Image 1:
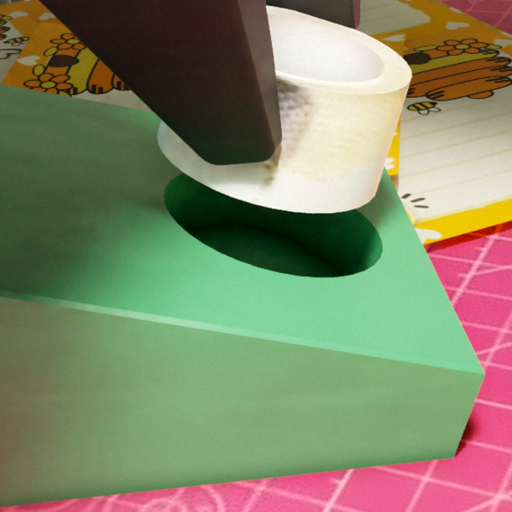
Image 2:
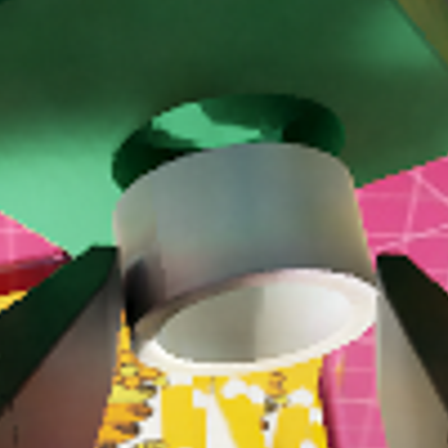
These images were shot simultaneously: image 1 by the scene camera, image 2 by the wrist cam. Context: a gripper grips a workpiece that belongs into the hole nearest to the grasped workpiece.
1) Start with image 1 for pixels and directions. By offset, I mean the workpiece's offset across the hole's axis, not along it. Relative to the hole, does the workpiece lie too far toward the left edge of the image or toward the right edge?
It lies too far toward the left edge.
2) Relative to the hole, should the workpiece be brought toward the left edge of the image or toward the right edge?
It should be brought toward the right edge.
